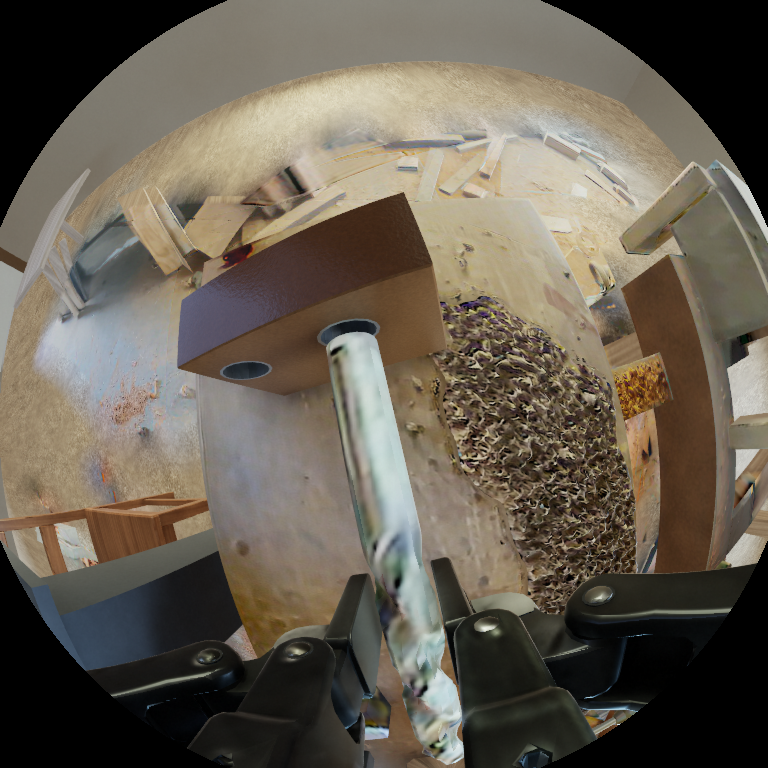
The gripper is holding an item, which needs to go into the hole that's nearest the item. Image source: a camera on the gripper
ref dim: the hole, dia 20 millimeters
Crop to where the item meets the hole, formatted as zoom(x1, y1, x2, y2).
zoom(230, 300, 490, 560)
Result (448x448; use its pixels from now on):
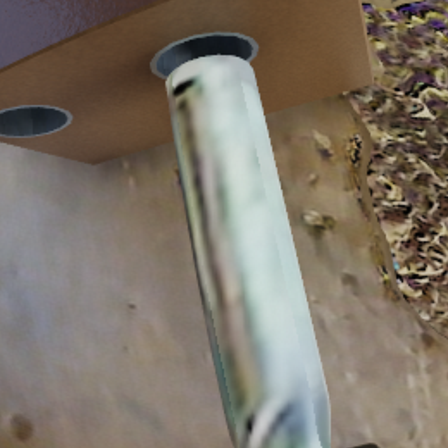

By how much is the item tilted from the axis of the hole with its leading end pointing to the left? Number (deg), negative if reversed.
-0.5
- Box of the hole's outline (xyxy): [155, 35, 252, 78]
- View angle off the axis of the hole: 65.8°
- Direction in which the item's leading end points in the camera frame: [-0.21, -0.91, 0.36]

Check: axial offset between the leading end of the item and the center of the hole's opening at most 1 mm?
No
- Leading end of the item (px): [209, 79]
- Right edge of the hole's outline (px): [253, 49]

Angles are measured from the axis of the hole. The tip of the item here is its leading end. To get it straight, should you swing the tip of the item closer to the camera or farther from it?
closer
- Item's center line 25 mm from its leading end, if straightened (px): [234, 201]
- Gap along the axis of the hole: 5 mm
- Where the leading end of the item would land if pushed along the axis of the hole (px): [205, 58]
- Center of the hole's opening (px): [204, 58]
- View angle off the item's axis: 60.0°
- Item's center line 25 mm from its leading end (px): [232, 197]
